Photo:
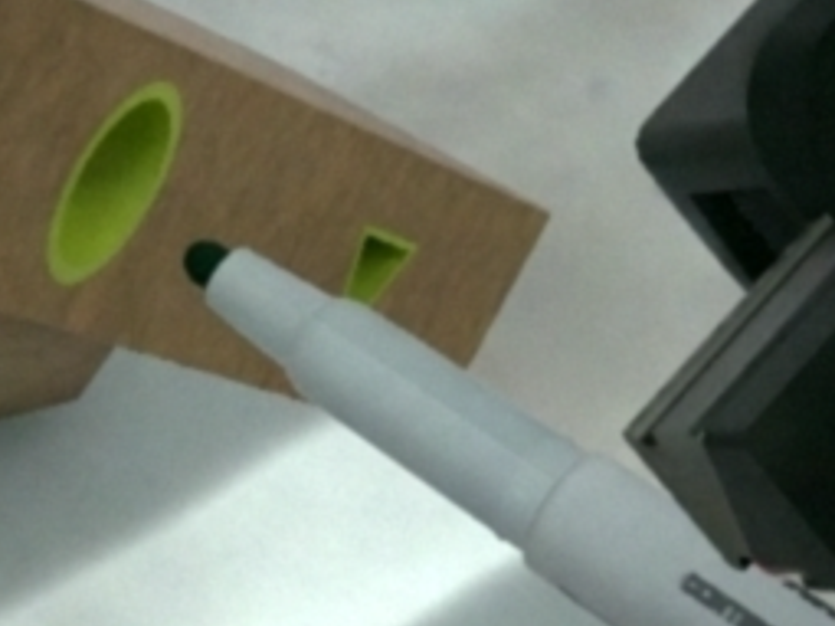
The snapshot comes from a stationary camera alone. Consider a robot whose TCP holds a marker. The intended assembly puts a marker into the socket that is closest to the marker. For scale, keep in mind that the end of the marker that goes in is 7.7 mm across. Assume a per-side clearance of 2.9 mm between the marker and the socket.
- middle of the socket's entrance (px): [115, 183]
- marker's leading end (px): [188, 250]
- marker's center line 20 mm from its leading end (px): [400, 396]
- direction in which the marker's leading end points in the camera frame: [-0.74, -0.51, 0.44]
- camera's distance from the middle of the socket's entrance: 39.5 cm
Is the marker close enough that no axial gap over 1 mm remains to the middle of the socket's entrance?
no
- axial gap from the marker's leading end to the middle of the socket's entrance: 5 mm
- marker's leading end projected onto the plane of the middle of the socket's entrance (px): [137, 221]
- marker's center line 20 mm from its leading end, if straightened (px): [416, 380]
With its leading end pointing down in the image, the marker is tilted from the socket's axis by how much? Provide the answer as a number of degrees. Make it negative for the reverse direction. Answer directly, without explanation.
-4
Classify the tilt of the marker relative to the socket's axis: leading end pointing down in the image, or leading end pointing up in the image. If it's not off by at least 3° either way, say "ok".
up
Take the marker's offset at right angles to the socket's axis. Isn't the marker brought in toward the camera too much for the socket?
No
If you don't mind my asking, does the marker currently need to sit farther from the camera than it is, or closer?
closer
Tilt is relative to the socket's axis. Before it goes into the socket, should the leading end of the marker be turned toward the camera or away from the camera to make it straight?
toward
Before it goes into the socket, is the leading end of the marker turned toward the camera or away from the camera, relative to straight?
away
